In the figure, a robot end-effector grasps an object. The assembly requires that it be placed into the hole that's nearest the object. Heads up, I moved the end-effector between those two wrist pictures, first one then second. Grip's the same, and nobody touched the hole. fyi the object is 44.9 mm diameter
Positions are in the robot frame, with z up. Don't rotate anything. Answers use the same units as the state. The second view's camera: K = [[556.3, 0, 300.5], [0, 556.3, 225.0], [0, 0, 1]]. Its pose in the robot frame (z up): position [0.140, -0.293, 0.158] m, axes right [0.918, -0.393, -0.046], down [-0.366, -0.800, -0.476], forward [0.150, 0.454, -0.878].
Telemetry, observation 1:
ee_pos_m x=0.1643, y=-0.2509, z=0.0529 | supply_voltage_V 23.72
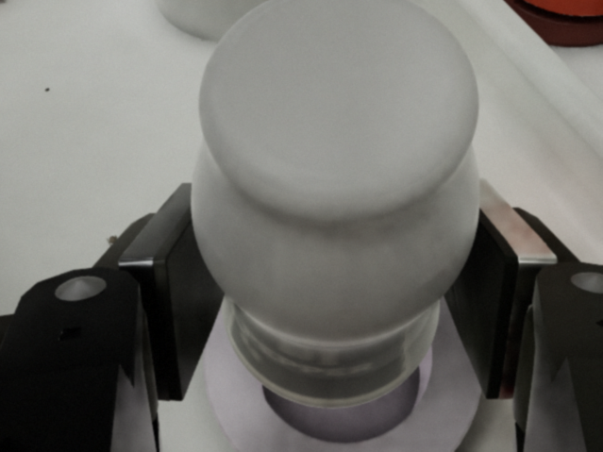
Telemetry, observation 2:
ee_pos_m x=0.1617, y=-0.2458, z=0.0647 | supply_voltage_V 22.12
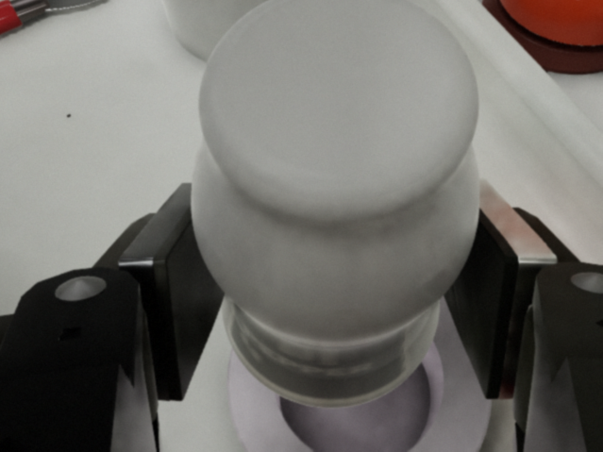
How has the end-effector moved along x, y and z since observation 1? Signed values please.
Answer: x=-0.0026, y=0.0051, z=0.0118

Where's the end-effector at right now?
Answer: x=0.1617, y=-0.2458, z=0.0647

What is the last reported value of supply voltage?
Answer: 22.12 V
